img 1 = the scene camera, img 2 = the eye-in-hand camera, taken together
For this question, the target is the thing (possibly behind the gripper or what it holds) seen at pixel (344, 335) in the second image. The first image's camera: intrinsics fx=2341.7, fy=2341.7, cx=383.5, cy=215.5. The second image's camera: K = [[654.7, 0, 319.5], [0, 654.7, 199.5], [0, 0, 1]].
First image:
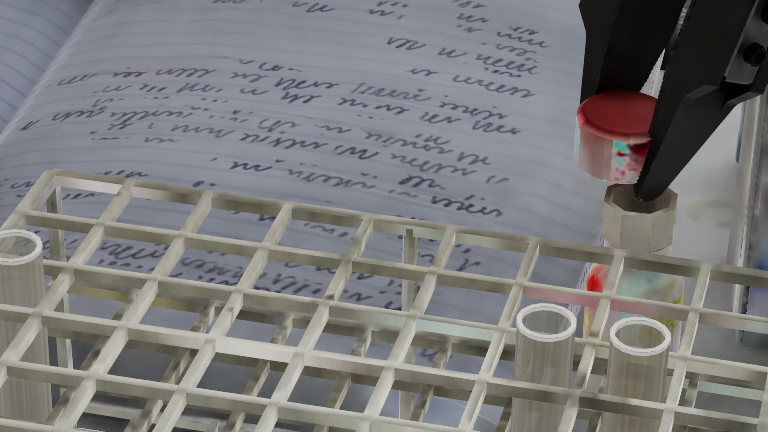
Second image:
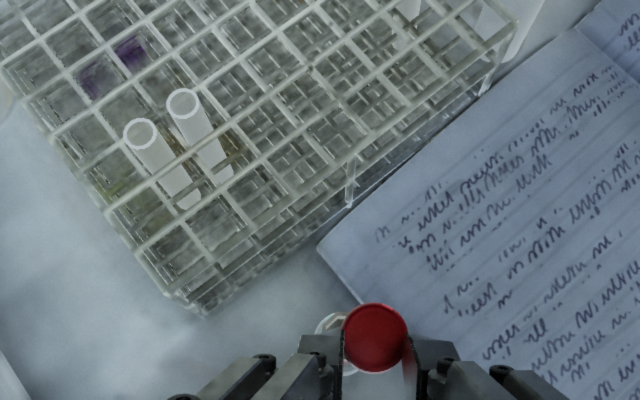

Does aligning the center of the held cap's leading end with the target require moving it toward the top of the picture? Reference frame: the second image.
yes

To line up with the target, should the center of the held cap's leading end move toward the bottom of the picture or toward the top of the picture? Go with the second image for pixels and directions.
up

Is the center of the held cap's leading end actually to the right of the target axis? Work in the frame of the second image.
yes

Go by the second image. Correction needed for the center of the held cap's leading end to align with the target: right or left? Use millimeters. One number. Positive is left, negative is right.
9.7

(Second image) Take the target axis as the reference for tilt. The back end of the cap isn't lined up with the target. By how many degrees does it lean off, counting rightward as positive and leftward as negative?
-2°
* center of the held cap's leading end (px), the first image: [621, 159]
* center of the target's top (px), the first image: [640, 197]
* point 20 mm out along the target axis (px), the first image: [646, 123]
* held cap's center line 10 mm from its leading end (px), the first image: [625, 123]
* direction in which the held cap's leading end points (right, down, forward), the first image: [-0.03, 0.84, 0.54]
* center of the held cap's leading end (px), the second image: [372, 340]
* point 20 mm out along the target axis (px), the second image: [346, 329]
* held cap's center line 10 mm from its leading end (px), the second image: [373, 337]
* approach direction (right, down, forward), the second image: [0.01, 0.30, 0.95]
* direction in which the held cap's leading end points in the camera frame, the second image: [0.05, 0.30, 0.95]
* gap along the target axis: 5.1 mm
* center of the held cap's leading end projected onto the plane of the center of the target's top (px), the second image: [372, 341]
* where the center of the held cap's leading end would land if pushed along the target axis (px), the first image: [620, 178]
